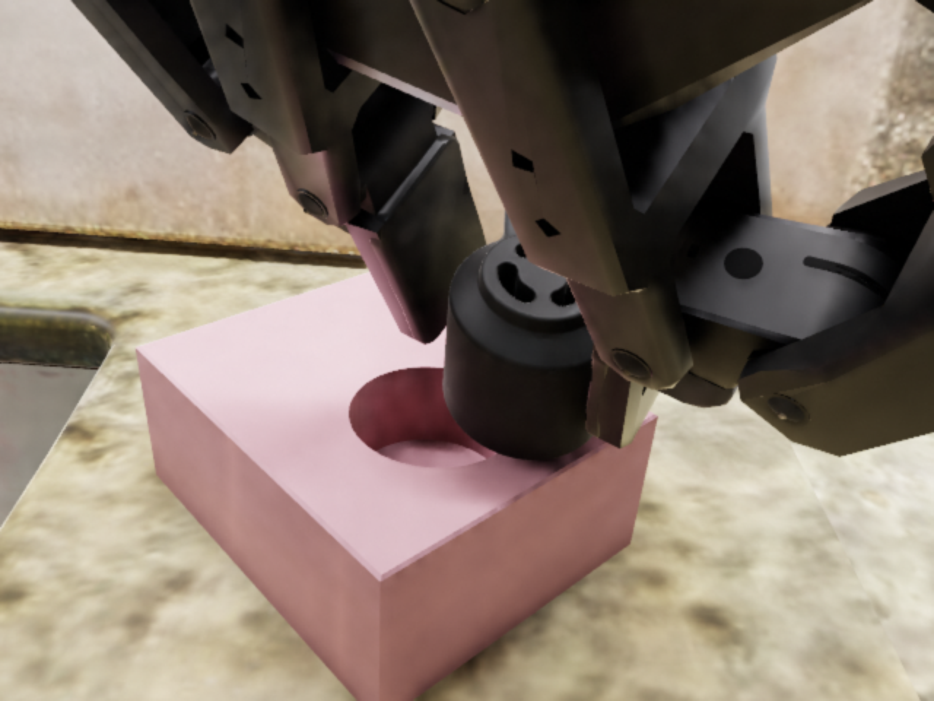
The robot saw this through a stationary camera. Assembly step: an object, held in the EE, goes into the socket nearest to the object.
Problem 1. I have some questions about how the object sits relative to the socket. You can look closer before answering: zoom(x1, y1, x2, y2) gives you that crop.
zoom(250, 70, 750, 570)
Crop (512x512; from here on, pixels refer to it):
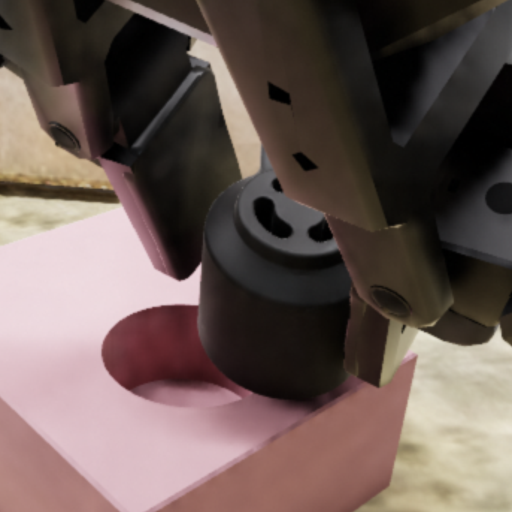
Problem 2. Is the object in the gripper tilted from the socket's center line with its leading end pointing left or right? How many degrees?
2° left
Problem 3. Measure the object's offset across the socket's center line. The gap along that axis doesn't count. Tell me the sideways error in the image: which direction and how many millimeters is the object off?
Right, 17 mm
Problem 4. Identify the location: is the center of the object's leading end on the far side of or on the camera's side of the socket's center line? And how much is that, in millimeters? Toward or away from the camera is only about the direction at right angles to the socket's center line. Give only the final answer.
3 mm to the far side
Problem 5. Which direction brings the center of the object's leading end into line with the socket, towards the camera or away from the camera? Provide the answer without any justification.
Towards
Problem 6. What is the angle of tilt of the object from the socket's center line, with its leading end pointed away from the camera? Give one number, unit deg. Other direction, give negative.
+18
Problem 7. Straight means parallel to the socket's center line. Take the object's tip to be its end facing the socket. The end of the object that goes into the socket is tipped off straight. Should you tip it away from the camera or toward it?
toward
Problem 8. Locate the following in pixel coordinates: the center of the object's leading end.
(280, 329)
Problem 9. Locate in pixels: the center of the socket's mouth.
(188, 351)
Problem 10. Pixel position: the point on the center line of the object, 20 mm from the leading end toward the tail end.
(294, 256)
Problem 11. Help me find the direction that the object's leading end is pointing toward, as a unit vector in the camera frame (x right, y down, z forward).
[-0.07, 0.65, 0.76]
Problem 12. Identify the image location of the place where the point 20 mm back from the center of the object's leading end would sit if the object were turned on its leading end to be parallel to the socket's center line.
(291, 233)
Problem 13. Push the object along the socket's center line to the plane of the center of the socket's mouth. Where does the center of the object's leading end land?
(278, 350)
